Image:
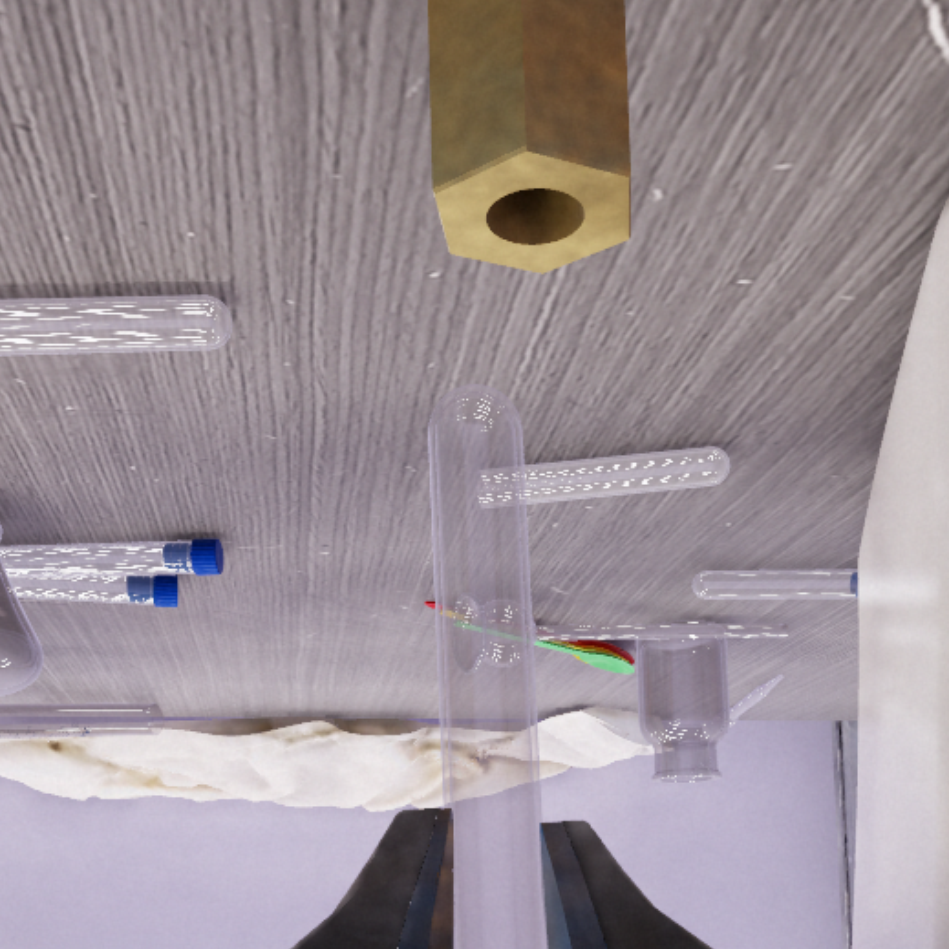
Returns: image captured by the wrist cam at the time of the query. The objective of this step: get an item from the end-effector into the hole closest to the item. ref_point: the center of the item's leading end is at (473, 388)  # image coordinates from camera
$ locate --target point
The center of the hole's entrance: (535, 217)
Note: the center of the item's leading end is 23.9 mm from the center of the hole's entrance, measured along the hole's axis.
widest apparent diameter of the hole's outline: 99 px
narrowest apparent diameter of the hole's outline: 56 px
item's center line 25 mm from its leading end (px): (482, 587)
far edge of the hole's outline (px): (534, 244)
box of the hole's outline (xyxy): [486, 188, 584, 244]
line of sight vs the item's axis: 66°
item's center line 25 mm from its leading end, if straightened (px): (478, 587)
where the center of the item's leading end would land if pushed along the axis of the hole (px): (468, 202)
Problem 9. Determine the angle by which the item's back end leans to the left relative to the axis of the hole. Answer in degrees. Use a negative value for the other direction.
-1
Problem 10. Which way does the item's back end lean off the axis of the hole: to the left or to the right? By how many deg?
1° right
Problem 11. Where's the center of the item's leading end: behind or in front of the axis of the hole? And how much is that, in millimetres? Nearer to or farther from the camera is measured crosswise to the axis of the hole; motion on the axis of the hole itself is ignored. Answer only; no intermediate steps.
3.8 mm in front
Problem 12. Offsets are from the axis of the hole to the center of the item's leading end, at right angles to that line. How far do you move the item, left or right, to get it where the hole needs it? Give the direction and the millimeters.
8.4 mm right
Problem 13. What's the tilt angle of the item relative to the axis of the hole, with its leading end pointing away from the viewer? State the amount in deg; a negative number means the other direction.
0
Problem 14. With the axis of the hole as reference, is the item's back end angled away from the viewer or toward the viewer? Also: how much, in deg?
0°
